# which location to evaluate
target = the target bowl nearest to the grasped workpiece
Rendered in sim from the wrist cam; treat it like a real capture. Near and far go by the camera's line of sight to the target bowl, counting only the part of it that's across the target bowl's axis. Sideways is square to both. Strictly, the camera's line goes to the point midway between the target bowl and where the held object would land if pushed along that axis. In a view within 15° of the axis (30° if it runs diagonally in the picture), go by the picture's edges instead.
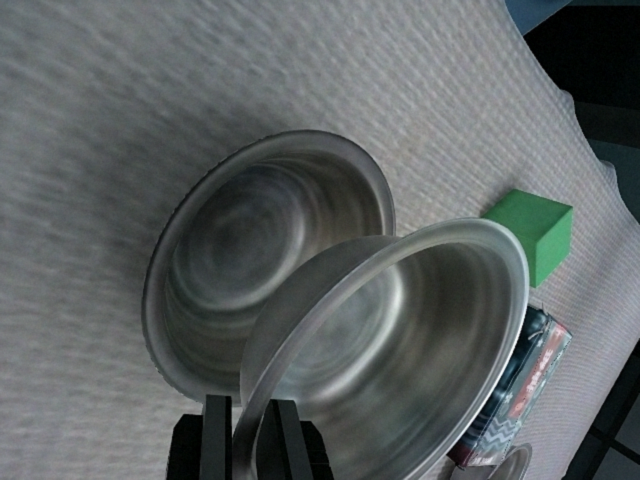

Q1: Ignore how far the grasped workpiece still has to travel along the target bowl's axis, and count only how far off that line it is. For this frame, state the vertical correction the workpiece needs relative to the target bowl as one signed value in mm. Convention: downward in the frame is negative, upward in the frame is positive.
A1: +5.9 mm
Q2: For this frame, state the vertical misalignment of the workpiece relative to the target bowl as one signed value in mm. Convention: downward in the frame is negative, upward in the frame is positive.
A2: -5.9 mm
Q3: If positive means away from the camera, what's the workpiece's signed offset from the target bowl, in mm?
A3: +5.1 mm
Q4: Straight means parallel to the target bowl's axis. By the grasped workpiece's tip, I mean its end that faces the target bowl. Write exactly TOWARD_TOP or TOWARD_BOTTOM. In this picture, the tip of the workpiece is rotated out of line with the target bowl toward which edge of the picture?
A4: TOWARD_TOP
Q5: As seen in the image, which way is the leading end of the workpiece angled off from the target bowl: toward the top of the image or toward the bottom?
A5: top
